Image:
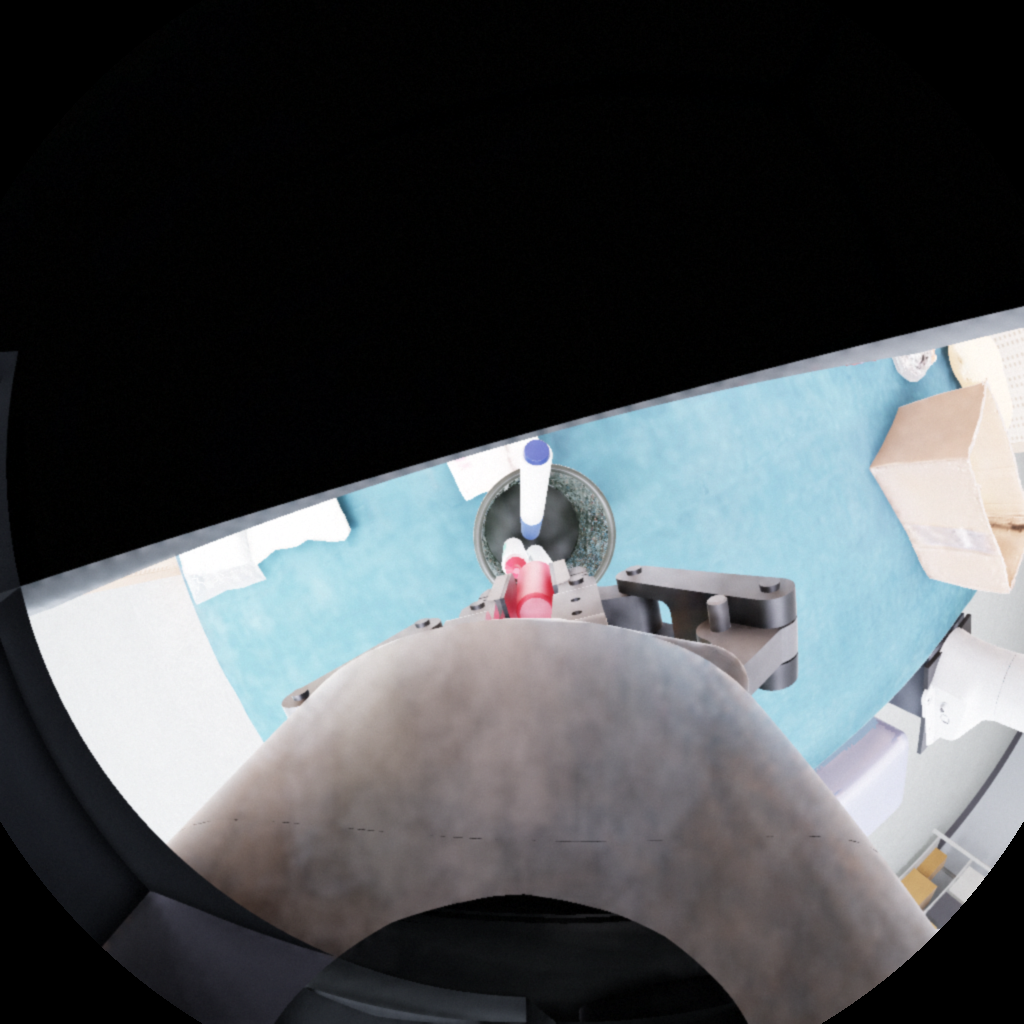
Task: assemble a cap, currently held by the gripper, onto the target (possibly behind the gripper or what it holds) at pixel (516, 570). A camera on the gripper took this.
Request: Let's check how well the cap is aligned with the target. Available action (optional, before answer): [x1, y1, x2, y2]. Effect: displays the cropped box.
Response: [480, 520, 580, 620]
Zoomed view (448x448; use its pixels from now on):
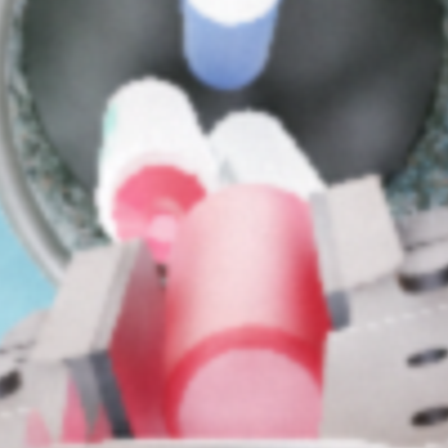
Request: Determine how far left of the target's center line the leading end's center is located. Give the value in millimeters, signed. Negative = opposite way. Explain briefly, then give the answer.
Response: Leading end at (253, 264), target at (164, 227)
Gap along the axis ≈ 27.6 mm
Pushed straight on, it lands at (229, 226)
Its miss has a component of 65.0 px right
Scale that way ≈ 8.47 px/mm
Offset = 65.0 / 8.47 = 7.7 mm
So: -7.7
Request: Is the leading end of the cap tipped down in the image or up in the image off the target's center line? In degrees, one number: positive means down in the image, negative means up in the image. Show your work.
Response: Leading end at (253, 264)
30 mm back along its center line: (252, 359)
If it were straight, that would be at (288, 320)
The difference has a component of 38.5 px down in the image
At about 11.15 px/mm, that's 38.5 / 11.15 = 3.5 mm
Its rear end leans asin(3.5 / 30) = 7° that way, so its leading end points up in the image
So: -7
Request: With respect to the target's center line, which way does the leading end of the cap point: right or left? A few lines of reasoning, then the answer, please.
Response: Leading end at (253, 264)
30 mm back along its center line: (252, 359)
If it were straight, that would be at (288, 320)
The difference has a component of 35.9 px left
At about 11.39 px/mm, that's 35.9 / 11.39 = 3.2 mm
Its rear end leans asin(3.2 / 30) = 6° that way, so its leading end points right
So: right
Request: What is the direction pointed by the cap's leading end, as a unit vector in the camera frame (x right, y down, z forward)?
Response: [0.06, -0.12, 0.99]
